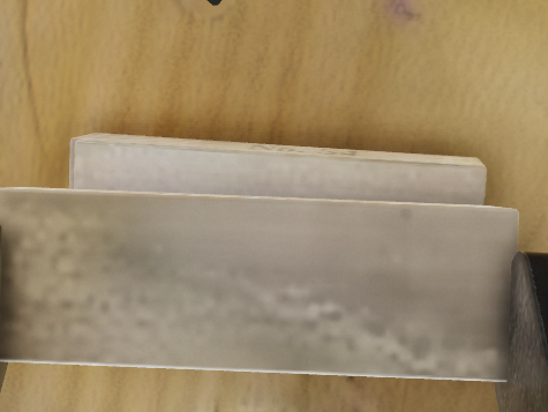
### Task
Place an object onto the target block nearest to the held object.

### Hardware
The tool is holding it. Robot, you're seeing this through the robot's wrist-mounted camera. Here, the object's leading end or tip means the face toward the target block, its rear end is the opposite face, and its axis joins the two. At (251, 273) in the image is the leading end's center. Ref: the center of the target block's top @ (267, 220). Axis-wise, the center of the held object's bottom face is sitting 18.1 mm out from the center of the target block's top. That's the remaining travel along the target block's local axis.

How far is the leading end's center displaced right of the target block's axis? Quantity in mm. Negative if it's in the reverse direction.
0.3
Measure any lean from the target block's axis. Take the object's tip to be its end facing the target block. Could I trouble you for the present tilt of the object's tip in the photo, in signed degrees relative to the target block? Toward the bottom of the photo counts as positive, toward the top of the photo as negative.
+8°
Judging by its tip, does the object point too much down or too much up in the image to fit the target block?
down
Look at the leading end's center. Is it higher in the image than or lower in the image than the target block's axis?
lower
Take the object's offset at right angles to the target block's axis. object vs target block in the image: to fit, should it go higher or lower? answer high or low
high
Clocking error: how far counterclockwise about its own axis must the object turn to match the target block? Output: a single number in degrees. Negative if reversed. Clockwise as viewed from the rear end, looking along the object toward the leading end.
-1
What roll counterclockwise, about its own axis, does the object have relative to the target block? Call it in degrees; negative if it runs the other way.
1
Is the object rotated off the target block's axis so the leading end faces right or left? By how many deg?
left, 11 degrees
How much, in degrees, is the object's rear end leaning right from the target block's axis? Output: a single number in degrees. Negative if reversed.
11
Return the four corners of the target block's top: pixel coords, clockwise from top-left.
(72, 137), (489, 164), (479, 309), (69, 269)
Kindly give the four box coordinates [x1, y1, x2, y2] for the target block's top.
[69, 137, 489, 309]
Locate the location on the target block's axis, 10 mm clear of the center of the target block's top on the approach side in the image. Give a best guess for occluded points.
(258, 231)
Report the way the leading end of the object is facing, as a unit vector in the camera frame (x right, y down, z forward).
[0.00, 0.05, 1.00]
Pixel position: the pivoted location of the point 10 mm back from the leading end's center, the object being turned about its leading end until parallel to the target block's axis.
(240, 290)
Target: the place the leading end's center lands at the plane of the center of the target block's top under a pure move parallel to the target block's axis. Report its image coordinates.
(269, 248)
